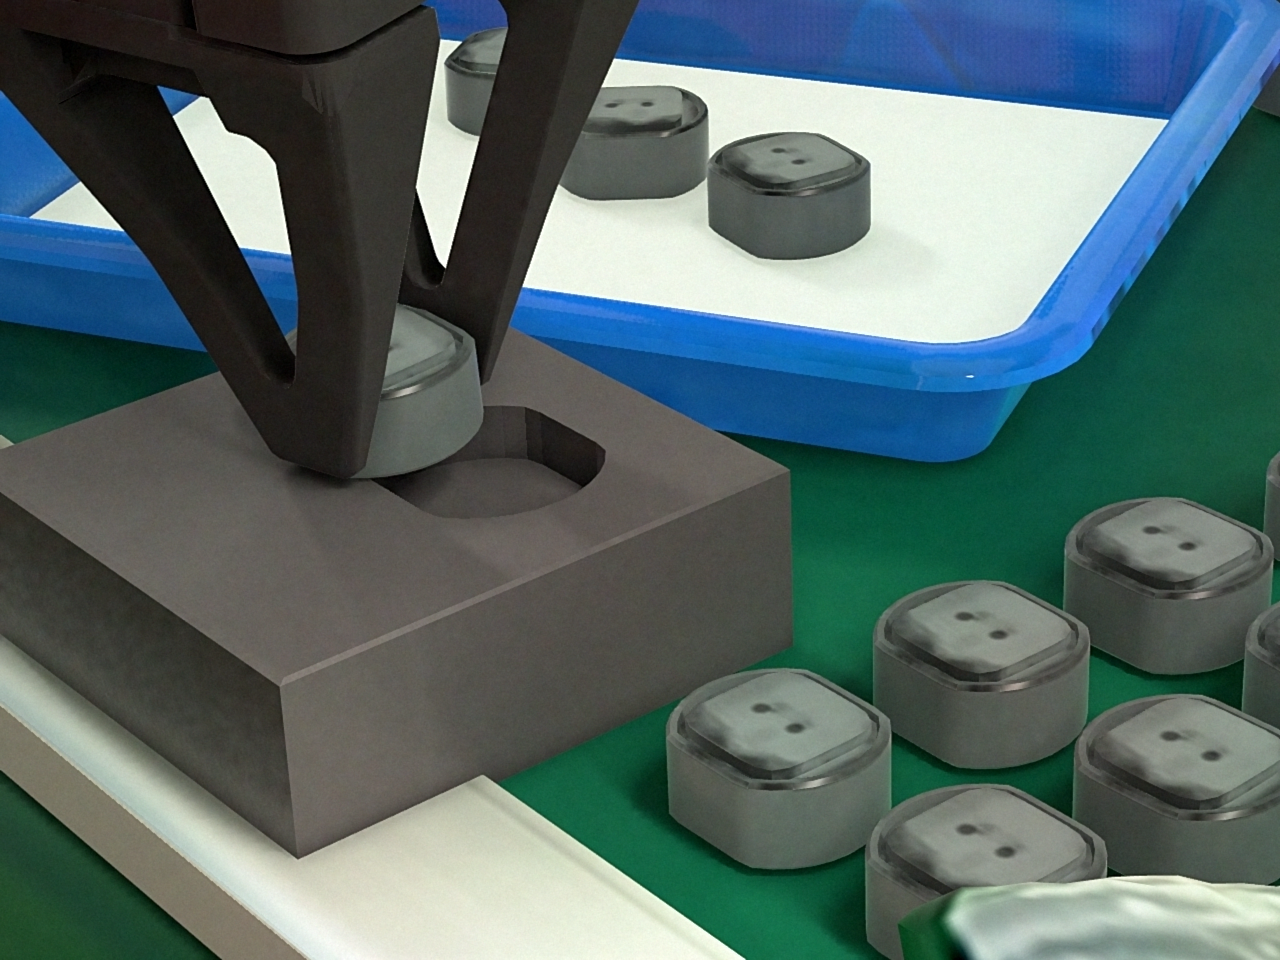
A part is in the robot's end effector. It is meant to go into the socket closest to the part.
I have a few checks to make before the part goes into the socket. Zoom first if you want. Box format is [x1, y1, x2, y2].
[80, 90, 740, 750]
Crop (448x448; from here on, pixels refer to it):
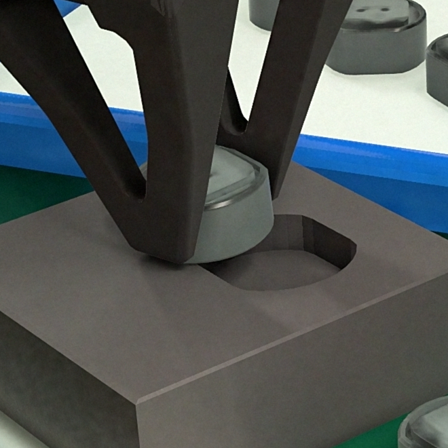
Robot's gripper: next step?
Swing the part's back end 3 degrees right and 2 degrees away from the camera, pivoting on its lower end. Move the part 13.3 mm right and 9.5 mm toward the camera. Then guide it straight in.
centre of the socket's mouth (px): [273, 251]
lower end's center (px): [205, 231]
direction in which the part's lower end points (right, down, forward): [0.09, 0.86, 0.50]
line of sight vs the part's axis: 61 degrees
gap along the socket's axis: 0.7 mm
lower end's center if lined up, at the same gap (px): [273, 247]
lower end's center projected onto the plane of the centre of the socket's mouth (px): [206, 234]
